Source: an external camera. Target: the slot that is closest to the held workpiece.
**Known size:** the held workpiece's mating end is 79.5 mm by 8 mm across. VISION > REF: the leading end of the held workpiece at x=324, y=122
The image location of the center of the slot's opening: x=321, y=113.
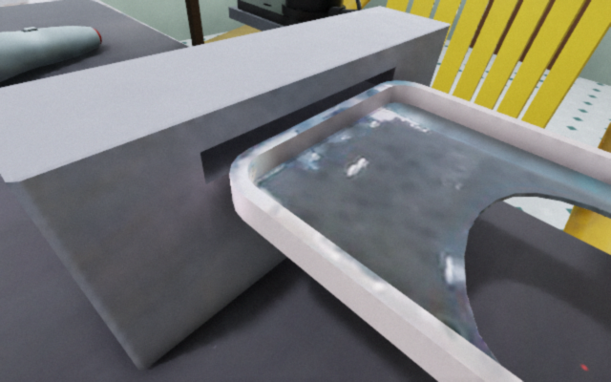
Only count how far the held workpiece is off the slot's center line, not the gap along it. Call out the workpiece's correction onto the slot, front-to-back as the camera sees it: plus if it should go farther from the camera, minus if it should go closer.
-1.3 mm
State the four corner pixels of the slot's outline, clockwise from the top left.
x=200, y=152, x=395, y=66, x=389, y=90, x=205, y=184
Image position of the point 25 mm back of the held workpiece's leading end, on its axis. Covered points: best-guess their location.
x=397, y=159
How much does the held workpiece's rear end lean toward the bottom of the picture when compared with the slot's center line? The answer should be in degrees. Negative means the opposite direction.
0
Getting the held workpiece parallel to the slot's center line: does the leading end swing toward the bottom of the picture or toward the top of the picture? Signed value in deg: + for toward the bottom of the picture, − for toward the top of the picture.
0
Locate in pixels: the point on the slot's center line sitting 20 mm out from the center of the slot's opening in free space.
x=378, y=141
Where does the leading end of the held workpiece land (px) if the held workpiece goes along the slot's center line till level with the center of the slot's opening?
x=320, y=120
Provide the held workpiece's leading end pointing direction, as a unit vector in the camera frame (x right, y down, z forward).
[-0.73, -0.49, 0.48]
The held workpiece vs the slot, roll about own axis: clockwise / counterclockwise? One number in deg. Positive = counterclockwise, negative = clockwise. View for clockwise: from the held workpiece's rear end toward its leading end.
1
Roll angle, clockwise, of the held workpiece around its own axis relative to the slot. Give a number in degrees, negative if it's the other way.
-1
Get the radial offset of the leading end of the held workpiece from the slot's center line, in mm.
2.4 mm
